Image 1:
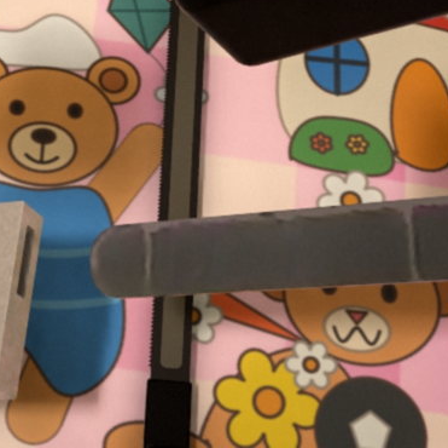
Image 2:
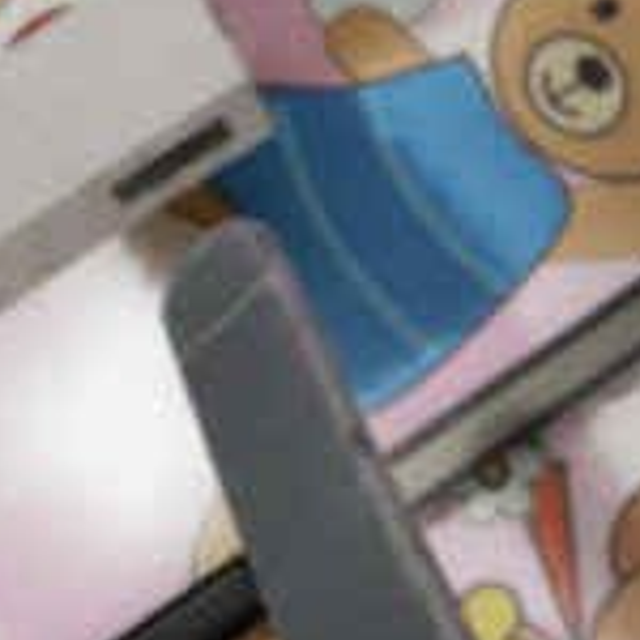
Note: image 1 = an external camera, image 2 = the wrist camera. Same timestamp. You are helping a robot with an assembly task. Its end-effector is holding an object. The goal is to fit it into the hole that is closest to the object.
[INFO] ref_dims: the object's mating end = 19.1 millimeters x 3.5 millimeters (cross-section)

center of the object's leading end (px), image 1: (92, 263)
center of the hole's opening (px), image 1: (25, 261)
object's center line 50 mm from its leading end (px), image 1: (271, 250)
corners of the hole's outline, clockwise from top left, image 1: (27, 224), (34, 230), (24, 299), (16, 293)
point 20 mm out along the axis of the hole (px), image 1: (91, 256)
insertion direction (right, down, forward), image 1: [-0.89, 0.10, 0.44]
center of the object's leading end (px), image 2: (206, 248)
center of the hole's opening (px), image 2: (171, 162)
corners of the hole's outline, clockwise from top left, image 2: (107, 189), (222, 114), (236, 135), (122, 208)
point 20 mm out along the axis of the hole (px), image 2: (202, 238)
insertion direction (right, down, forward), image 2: [-0.44, -0.63, 0.64]
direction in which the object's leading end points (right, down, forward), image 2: [-0.44, -0.62, 0.65]
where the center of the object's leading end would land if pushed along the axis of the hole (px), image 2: (176, 176)
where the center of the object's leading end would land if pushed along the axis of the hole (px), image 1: (30, 267)
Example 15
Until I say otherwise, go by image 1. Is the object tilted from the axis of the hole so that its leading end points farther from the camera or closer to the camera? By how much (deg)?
farther, 1°
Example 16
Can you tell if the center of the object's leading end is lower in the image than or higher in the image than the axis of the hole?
lower
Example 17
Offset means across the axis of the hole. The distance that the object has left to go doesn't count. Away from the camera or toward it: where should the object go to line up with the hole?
Toward it
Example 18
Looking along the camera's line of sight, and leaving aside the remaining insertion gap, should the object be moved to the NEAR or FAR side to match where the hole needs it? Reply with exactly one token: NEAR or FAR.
NEAR
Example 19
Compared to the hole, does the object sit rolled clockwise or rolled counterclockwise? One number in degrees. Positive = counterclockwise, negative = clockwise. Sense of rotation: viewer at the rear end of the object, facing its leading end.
15
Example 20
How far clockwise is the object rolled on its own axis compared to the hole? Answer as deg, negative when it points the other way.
-15
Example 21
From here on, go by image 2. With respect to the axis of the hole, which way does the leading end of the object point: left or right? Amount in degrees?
0°
